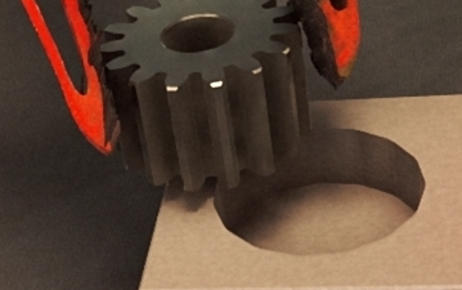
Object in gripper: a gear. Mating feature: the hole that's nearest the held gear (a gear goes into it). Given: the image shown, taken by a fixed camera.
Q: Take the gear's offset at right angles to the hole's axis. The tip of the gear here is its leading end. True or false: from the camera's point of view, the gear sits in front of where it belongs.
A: False
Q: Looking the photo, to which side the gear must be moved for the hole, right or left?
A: Right
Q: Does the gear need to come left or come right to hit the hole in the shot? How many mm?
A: Right, 20 mm
